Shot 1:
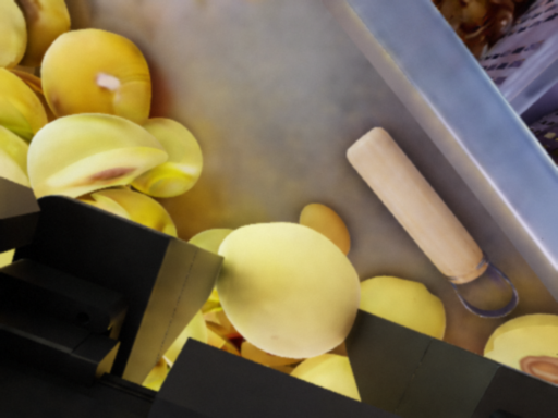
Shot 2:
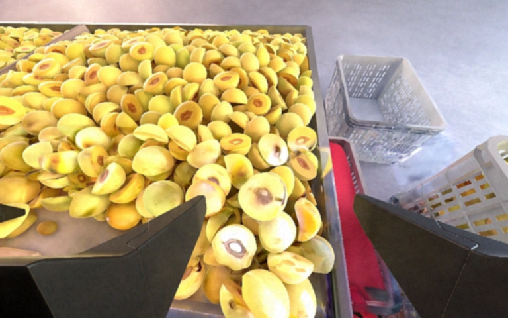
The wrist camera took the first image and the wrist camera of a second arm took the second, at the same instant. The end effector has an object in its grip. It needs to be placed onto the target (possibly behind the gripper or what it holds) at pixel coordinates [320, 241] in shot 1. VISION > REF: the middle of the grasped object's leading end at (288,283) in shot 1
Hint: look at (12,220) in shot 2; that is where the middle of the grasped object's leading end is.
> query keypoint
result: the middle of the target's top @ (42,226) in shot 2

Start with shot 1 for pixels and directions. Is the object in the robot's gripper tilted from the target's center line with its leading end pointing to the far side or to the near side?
Near side

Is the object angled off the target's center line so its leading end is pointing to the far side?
No

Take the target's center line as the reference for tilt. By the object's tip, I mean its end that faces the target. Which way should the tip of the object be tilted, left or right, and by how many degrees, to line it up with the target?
Right, 12 degrees

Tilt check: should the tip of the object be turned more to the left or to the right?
right

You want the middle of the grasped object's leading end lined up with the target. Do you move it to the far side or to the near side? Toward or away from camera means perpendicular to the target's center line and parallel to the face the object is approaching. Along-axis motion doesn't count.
Far side
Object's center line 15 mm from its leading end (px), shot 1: (283,310)
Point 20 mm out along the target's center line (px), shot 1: (313,257)
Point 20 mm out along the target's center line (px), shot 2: (31,224)
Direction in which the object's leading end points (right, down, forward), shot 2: [0.27, 0.57, 0.77]
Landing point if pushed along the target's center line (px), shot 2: (44,227)
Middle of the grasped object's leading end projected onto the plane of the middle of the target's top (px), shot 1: (313,231)

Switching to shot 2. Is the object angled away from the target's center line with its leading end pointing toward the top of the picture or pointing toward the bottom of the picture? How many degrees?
1° down
